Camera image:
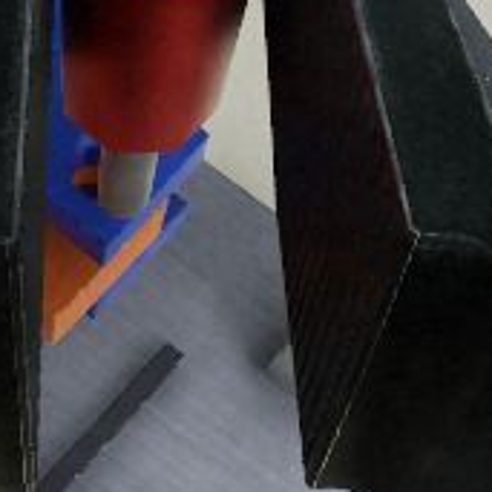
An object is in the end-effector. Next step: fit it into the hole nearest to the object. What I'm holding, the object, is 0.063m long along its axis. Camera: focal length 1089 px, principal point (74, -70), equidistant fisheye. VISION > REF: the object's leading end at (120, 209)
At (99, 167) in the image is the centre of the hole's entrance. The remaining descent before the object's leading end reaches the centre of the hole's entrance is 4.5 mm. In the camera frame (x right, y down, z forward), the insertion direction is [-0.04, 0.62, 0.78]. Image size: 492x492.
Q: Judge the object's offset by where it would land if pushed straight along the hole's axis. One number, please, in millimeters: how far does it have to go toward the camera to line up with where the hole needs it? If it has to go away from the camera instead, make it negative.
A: -7.6 mm
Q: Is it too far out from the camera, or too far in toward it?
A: Too far in toward the camera, 7.6 mm.
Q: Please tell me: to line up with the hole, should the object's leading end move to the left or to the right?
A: Left
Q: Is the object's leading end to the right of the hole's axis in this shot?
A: Yes
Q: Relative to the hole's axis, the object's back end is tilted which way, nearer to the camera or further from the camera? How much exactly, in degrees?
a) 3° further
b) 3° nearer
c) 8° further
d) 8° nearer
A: b
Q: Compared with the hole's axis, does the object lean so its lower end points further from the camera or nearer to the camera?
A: Further
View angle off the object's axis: 22°
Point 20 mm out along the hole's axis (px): (109, 92)
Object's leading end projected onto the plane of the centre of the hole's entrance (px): (118, 223)
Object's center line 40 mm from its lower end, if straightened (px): (153, 37)
